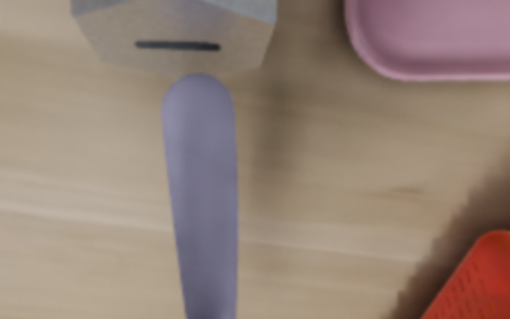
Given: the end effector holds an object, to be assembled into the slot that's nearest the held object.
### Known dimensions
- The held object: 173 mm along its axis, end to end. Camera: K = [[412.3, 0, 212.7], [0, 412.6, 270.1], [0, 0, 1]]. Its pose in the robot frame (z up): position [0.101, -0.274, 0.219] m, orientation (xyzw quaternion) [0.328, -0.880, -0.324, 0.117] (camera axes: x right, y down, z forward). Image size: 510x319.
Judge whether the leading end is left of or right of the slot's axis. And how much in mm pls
5.2 mm right
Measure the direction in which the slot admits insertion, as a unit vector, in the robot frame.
[0.53, -0.65, -0.55]
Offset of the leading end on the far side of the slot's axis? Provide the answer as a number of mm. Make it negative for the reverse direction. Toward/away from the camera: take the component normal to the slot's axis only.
+1.6
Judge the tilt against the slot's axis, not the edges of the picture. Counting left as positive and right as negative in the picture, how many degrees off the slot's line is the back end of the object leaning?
-4°
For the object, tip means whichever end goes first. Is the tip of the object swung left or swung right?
It's swung left.
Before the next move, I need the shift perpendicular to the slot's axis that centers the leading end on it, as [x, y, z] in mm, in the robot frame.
[4.6, 2.4, 1.6]
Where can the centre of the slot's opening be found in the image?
(177, 45)
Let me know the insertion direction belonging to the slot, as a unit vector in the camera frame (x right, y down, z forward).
[0.03, -0.99, -0.12]
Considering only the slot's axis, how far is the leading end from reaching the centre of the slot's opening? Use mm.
6.2 mm
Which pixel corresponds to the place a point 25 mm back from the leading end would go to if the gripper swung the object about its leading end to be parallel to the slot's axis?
(195, 171)
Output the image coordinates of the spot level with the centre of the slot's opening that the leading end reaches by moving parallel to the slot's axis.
(197, 49)
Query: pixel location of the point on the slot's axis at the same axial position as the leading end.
(177, 71)
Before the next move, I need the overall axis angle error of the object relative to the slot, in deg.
4
